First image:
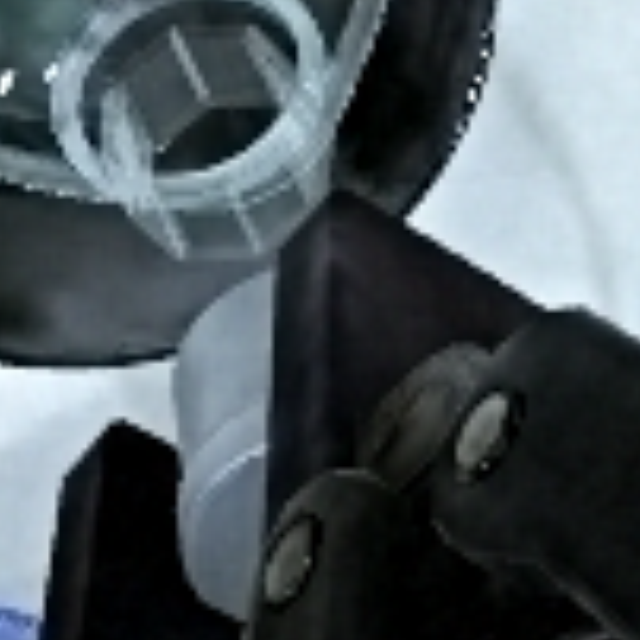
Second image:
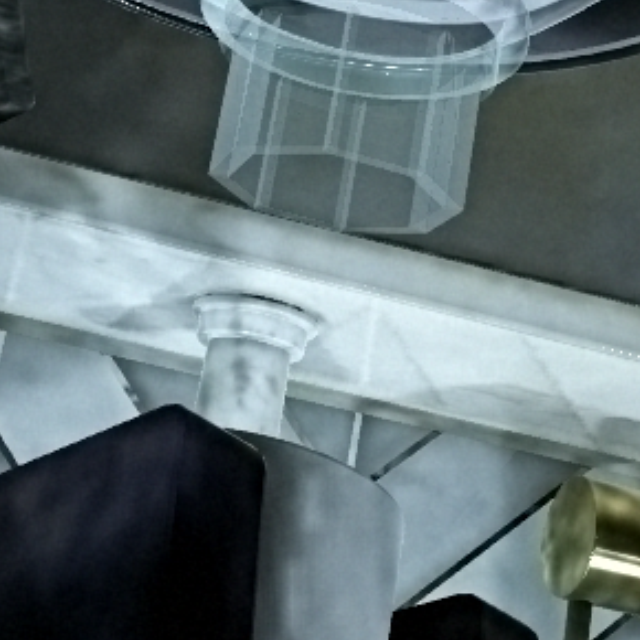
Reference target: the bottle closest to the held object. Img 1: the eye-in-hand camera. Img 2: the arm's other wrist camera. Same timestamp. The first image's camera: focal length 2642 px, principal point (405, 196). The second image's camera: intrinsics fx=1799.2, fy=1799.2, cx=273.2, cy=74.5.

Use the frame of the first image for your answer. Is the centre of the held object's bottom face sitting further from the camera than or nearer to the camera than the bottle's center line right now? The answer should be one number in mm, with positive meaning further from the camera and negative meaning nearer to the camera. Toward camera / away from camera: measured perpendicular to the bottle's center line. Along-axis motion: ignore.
+3.3

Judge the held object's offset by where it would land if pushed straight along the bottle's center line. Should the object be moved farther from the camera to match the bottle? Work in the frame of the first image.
No

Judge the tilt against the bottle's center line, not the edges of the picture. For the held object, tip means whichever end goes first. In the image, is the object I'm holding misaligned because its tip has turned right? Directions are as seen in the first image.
Yes
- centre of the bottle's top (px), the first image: (233, 178)
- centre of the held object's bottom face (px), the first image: (322, 373)
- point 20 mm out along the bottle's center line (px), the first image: (304, 325)
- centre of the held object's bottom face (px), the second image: (231, 497)
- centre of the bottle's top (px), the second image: (334, 192)
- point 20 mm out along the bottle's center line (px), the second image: (286, 473)
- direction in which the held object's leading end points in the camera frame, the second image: [0.16, -0.81, 0.57]
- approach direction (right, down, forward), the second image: [0.17, -0.91, 0.38]
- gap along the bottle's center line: 22.2 mm
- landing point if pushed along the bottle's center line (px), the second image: (288, 186)
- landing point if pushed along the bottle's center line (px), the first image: (243, 208)
